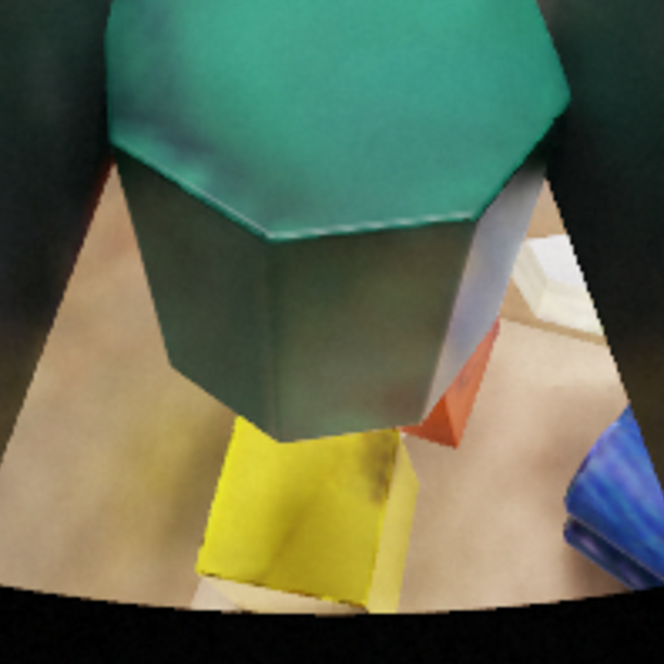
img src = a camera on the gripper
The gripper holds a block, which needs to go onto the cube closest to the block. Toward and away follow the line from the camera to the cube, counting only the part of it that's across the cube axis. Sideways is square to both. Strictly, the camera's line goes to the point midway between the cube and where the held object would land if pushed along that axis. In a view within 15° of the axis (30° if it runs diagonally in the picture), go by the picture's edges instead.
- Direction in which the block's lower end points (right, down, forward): [-0.02, 0.56, 0.83]
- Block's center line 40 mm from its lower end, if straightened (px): [229, 58]
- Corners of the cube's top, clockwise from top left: [238, 404], [401, 428], [366, 609], [191, 573]
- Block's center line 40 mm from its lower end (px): [333, 45]
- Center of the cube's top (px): [298, 499]

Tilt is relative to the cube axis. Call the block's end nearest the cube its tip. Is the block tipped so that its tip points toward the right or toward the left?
Its tip points toward the left.

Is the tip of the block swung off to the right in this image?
No.
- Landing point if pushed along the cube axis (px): [394, 456]
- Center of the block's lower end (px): [324, 287]
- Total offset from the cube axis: 17.6 mm
